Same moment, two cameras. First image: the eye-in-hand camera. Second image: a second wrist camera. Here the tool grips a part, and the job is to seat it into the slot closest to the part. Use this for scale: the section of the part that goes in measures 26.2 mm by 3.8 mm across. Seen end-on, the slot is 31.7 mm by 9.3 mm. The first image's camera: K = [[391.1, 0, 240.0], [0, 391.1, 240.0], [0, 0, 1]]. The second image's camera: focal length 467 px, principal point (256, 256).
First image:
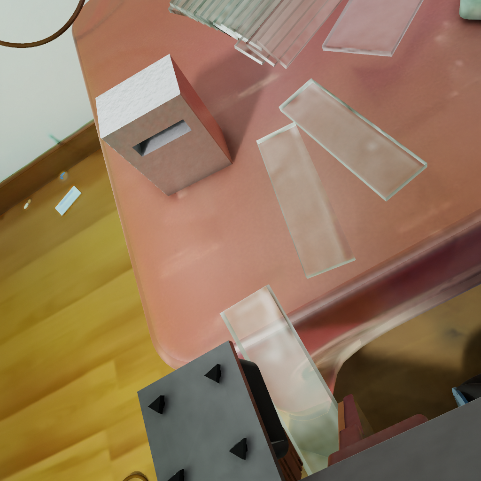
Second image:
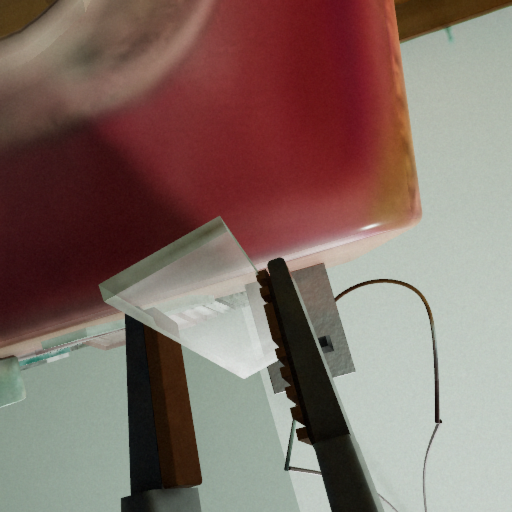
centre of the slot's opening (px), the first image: (161, 138)
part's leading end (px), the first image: (243, 299)
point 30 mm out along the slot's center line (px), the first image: (171, 182)
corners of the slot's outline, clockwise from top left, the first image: (131, 147), (183, 119), (191, 130), (142, 156)
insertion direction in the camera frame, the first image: [-0.26, -0.84, 0.48]
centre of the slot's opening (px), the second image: (304, 350)
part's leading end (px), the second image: (273, 356)
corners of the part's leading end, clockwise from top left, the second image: (239, 369), (302, 334), (307, 344), (244, 379)
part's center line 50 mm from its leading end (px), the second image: (230, 320)
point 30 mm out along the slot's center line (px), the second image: (309, 357)
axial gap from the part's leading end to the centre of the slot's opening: 96.0 mm
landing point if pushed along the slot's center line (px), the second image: (272, 333)
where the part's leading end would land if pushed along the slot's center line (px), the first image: (198, 140)
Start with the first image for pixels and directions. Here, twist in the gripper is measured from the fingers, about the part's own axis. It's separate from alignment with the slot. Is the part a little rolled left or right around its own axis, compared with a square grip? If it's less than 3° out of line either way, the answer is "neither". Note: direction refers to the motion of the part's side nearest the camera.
left
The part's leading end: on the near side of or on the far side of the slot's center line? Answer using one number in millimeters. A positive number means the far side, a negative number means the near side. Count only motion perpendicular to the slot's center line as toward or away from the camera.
+7.7
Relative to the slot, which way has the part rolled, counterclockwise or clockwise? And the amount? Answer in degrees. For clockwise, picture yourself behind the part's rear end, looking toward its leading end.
counterclockwise, 13°
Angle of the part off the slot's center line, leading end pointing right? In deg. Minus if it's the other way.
-15
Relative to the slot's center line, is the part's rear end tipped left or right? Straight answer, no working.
right
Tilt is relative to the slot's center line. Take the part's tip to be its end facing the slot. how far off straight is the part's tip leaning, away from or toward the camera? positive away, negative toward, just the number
-18°
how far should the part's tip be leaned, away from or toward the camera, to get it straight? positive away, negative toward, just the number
+18°
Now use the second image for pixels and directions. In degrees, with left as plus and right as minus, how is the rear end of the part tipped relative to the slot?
+13°
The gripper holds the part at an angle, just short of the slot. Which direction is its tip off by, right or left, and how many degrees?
Right, 13 degrees
